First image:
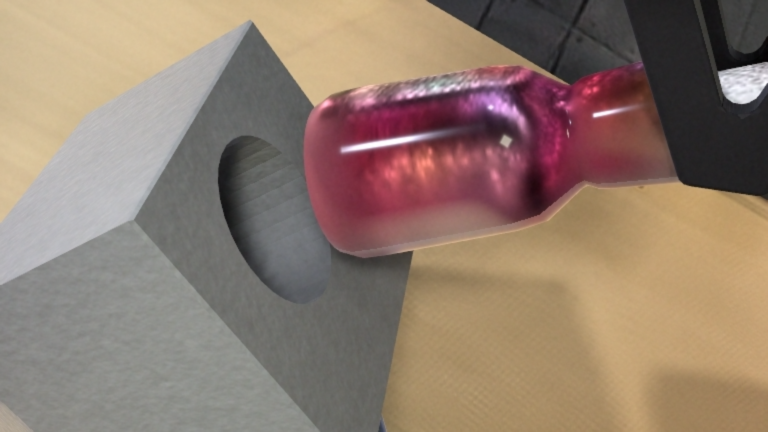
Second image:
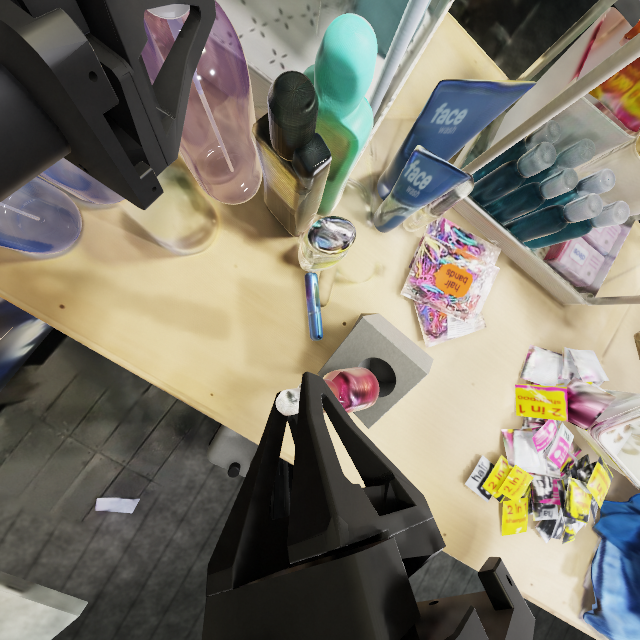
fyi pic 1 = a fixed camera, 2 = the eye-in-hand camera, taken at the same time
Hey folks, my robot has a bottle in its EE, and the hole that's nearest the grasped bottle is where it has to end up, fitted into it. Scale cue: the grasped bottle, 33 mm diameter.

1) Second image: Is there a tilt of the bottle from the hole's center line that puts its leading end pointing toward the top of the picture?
no
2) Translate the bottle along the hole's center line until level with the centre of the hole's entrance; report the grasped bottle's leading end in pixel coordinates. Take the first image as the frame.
(294, 197)
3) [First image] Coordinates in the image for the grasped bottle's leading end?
(334, 178)
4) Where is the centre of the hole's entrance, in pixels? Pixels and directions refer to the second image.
(375, 377)
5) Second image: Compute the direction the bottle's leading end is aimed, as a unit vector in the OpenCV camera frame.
[0.63, 0.13, 0.76]
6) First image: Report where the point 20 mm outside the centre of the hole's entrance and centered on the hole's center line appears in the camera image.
(363, 178)
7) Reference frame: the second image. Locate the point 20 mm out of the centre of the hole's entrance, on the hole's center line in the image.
(367, 384)
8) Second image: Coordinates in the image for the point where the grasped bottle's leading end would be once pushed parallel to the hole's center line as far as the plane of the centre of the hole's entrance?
(366, 383)
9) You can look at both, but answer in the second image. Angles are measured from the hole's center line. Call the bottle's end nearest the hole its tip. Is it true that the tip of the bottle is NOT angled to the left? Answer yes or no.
yes
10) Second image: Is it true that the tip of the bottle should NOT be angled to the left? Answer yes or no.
no
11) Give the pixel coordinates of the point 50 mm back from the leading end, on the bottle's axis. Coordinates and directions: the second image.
(327, 394)
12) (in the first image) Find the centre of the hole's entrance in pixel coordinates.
(278, 218)
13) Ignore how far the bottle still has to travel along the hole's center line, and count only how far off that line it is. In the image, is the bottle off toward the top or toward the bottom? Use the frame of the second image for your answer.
Bottom
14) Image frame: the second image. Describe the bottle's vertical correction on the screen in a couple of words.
Move it up
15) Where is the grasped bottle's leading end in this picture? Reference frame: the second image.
(362, 386)
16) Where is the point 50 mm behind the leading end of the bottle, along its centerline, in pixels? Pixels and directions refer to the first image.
(585, 134)
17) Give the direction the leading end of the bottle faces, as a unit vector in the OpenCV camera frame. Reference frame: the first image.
[-0.93, 0.15, 0.34]
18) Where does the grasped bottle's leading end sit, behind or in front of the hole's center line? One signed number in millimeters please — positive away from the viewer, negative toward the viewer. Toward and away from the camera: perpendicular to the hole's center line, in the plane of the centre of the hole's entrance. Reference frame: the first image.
9.6
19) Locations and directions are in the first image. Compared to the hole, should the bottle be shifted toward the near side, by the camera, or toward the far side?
Toward the near side, 9.6 mm.
